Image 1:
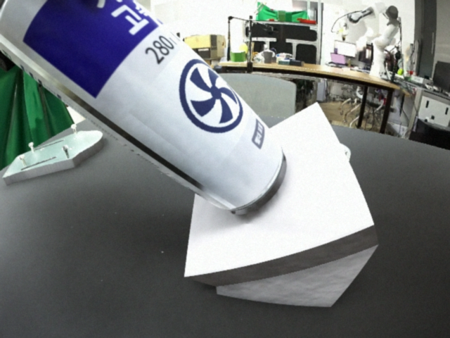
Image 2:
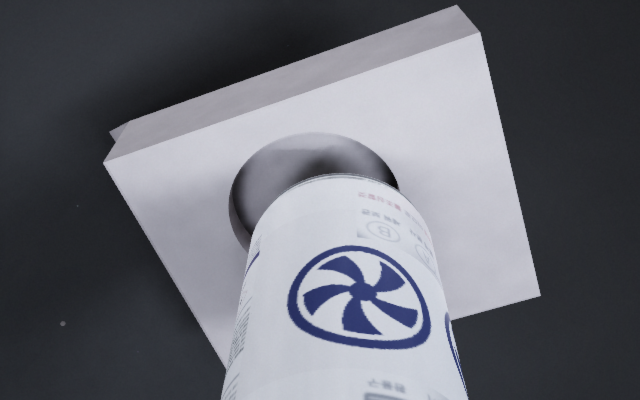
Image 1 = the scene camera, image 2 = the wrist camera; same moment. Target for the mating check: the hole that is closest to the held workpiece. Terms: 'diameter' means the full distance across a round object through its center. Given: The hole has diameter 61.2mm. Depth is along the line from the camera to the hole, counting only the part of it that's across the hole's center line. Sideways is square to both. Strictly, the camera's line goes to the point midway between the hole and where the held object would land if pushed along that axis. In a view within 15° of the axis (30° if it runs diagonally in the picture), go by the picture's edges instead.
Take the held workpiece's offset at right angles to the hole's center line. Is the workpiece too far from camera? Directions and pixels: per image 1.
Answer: No
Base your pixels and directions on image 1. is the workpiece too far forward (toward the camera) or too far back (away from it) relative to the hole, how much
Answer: too far forward, 10.2 mm
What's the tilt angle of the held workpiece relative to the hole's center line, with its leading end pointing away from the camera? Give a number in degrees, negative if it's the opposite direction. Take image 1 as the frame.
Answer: 0
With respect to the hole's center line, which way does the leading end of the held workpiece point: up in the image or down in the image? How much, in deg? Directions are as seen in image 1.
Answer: up, 2 deg
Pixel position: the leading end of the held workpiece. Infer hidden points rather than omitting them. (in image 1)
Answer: (246, 171)
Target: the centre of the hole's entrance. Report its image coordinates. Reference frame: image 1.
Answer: (250, 176)
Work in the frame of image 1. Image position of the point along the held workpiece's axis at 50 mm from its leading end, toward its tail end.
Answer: (190, 124)
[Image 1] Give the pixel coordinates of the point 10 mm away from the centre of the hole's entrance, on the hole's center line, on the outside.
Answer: (242, 169)
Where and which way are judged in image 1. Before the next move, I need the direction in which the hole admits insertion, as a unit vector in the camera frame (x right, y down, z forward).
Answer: [0.64, 0.54, 0.55]
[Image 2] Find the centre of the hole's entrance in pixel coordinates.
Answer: (315, 211)
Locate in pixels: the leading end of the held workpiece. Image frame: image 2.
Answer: (340, 247)
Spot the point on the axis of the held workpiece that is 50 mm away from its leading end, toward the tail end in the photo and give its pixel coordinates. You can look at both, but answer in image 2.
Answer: (342, 355)
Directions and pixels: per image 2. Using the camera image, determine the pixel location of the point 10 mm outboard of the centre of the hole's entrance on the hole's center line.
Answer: (315, 226)
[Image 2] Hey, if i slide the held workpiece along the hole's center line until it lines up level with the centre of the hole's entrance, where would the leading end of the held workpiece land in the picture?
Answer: (339, 224)
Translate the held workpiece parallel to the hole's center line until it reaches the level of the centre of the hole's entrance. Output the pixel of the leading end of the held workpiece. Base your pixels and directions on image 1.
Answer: (257, 181)
